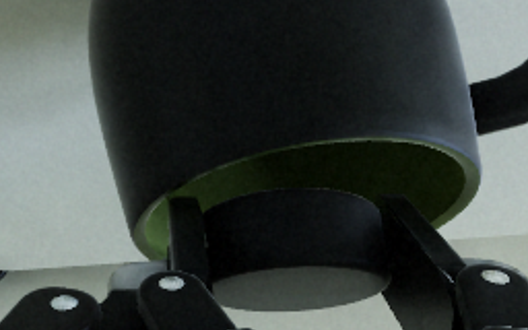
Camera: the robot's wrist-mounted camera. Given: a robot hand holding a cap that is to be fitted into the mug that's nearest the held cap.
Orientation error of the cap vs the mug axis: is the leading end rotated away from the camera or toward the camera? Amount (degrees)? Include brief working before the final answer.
Leading end at (284, 219)
10 mm back along its center line: (289, 261)
If it were straight, that would be at (293, 260)
The difference has a component of 0.4 px away from the camera
At about 1.4 px/mm, that's 0.4 / 1.4 = 0.3 mm
Its tail end leans asin(0.3 / 10) = 2° that way, so its leading end points toward the camera
=> Toward, 2°
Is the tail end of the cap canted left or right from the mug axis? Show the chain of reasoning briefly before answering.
Leading end at (284, 219)
10 mm back along its center line: (289, 261)
If it were straight, that would be at (293, 260)
The difference has a component of 4.4 px left
At about 4.43 px/mm, that's 4.4 / 4.43 = 1.0 mm
Its tail end leans asin(1.0 / 10) = 6° that way, so its leading end points right
=> Left
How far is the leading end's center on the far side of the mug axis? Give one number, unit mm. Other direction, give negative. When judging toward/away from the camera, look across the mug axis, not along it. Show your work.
Leading end at (284, 219), mug at (301, 220)
Gap along the axis ≈ 5.9 mm
Pushed straight in, it lands at (279, 197)
Its miss has a component of 27.2 px toward the camera
Scale that way ≈ 1.52 px/mm
Offset = 27.2 / 1.52 = 17.9 mm
=> -17.9
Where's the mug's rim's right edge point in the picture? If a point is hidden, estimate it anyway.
(467, 189)
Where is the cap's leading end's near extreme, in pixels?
(275, 185)
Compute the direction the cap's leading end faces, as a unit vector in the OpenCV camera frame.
[0.00, -0.88, 0.47]
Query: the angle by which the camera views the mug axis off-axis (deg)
69°
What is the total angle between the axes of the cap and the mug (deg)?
6°
